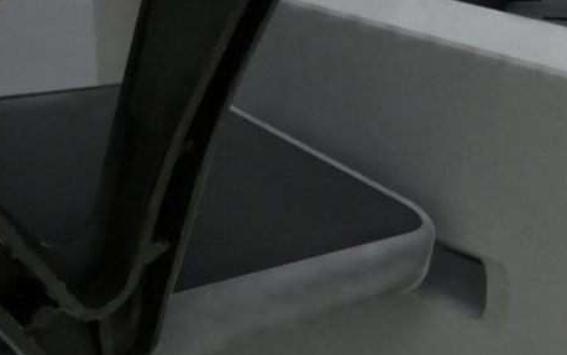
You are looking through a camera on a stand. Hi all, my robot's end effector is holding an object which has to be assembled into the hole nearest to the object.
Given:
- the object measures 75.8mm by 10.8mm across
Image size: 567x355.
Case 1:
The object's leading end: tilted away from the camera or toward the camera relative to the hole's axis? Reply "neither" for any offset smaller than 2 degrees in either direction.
Away
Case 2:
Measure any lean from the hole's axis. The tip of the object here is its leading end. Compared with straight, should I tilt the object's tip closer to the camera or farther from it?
Closer to the camera.
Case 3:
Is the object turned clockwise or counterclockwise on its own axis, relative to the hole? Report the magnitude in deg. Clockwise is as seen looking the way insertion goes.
Clockwise, 7 degrees
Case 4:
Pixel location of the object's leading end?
[304, 169]
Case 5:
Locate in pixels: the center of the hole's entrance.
[326, 226]
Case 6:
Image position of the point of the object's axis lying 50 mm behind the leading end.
[71, 213]
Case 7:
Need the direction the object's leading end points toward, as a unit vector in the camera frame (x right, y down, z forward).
[0.67, -0.12, 0.74]
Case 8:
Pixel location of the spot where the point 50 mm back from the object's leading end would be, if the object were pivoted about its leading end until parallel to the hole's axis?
[68, 248]
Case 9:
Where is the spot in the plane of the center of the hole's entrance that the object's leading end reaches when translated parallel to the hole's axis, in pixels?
[310, 167]
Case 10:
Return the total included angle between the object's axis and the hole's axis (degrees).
7 degrees
